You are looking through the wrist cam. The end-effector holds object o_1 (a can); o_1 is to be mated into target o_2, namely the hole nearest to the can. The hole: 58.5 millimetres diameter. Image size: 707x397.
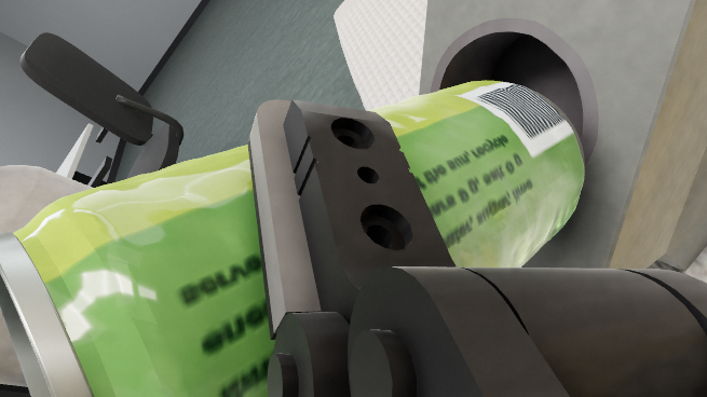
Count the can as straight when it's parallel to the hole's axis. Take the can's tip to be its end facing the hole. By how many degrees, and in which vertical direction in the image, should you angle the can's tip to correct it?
4.0° down
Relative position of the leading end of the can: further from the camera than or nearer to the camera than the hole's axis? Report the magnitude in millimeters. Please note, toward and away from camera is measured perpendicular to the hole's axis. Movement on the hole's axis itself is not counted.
2.0 mm nearer
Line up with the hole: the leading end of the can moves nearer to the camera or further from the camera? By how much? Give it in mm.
2.0 mm further
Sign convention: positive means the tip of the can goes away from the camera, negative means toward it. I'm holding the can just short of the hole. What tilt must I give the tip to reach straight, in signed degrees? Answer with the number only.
-8.6
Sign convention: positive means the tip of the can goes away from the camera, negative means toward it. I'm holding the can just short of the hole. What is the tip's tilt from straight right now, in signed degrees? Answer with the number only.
8.6
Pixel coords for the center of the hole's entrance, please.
[499, 114]
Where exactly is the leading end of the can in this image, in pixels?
[501, 159]
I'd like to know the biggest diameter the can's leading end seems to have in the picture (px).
157
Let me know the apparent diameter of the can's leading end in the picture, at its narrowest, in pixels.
139
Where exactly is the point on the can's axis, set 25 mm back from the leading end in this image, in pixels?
[464, 180]
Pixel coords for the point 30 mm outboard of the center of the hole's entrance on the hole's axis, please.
[442, 130]
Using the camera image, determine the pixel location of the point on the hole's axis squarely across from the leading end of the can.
[482, 119]
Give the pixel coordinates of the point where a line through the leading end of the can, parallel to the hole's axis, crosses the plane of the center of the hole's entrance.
[518, 153]
